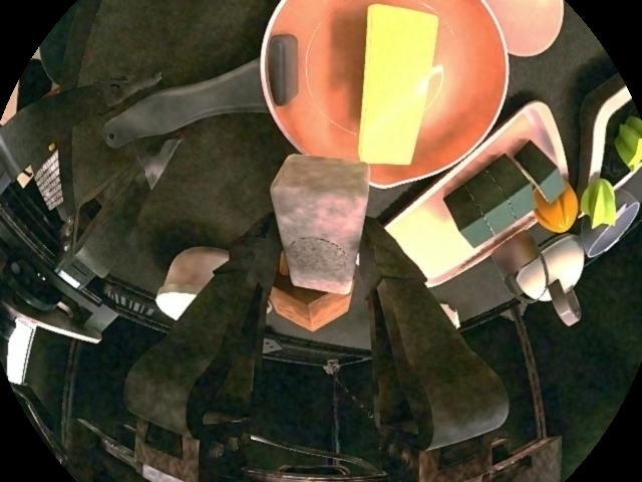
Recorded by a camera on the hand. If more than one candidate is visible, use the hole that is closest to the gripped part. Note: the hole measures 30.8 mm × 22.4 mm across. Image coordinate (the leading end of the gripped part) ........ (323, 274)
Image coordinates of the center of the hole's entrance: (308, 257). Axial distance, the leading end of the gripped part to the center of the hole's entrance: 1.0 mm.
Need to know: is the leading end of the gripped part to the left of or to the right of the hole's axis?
Right

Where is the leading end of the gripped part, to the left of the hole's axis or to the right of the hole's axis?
Right

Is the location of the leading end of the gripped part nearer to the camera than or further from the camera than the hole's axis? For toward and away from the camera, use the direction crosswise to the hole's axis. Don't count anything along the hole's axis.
Nearer

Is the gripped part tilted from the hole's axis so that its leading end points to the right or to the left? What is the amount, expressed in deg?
0 deg

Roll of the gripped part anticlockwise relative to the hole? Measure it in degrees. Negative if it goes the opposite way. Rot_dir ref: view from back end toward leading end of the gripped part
-13

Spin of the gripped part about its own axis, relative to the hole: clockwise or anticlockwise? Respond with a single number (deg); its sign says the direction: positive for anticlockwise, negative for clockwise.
-13
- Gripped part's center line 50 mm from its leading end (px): (322, 203)
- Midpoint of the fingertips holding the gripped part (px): (320, 224)
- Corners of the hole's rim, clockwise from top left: (281, 242), (334, 240), (337, 274), (279, 275)
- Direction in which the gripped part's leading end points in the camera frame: [0.01, 0.61, 0.79]
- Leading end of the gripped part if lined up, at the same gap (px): (307, 256)
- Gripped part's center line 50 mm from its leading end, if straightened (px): (323, 202)
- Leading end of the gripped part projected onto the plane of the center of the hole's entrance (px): (323, 275)
